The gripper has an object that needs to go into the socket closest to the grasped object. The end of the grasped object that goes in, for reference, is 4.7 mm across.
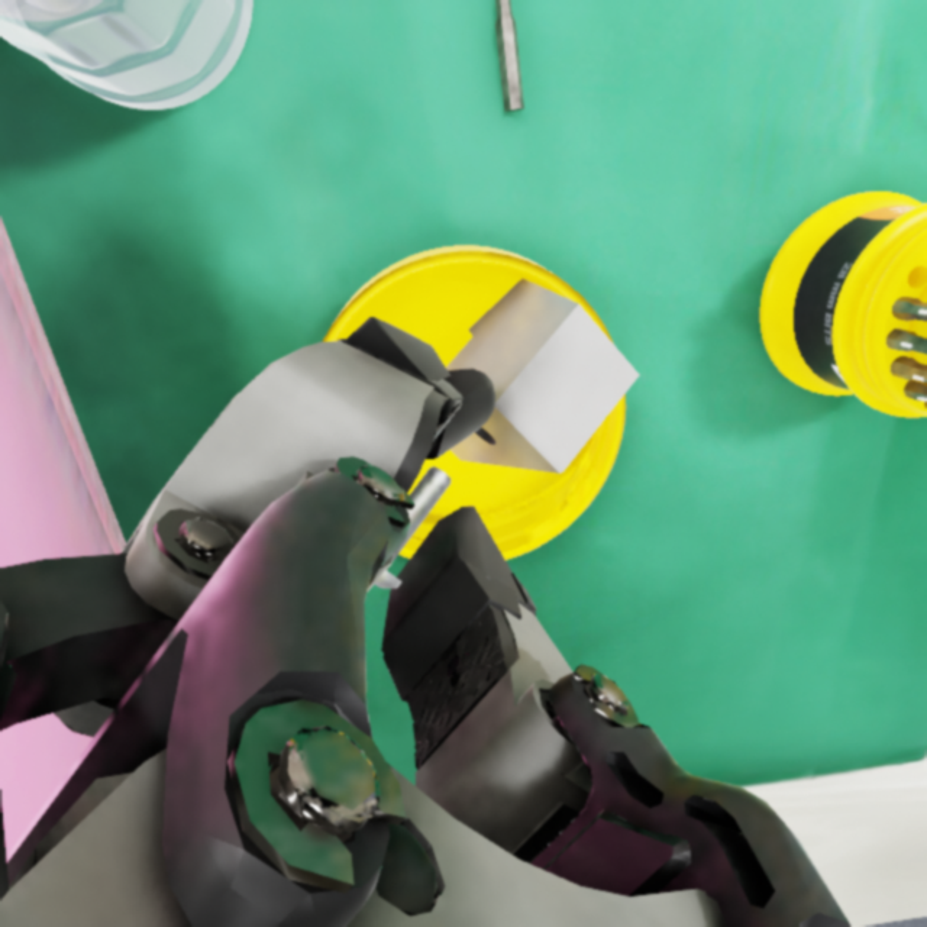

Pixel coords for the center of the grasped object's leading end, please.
x=442, y=472
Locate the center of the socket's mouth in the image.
x=482, y=434
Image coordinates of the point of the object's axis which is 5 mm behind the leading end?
x=426, y=494
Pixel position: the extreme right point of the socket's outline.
x=495, y=444
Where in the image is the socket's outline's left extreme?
x=470, y=423
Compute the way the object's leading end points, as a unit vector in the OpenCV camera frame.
[0.58, -0.79, 0.19]
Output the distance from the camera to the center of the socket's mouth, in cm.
12.8 cm
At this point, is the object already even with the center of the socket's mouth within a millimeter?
No
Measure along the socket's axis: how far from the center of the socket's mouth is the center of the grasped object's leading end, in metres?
0.0117 m
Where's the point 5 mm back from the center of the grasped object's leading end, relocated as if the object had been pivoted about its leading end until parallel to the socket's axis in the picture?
x=424, y=493
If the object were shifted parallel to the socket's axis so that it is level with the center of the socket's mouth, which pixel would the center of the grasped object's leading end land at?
x=482, y=425
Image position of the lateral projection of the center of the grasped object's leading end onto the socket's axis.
x=444, y=480
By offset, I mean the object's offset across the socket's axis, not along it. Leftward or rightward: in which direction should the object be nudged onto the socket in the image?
Rightward
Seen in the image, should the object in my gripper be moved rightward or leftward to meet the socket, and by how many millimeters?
Rightward, 1.1 mm
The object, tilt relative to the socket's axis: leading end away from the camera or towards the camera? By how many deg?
Towards, 1 deg
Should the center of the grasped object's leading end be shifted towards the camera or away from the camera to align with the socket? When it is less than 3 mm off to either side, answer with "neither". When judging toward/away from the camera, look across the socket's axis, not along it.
Away
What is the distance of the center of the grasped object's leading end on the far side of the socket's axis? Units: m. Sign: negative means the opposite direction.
-0.0046
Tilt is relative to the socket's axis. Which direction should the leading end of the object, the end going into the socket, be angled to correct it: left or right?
right
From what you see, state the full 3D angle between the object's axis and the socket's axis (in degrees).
3 deg
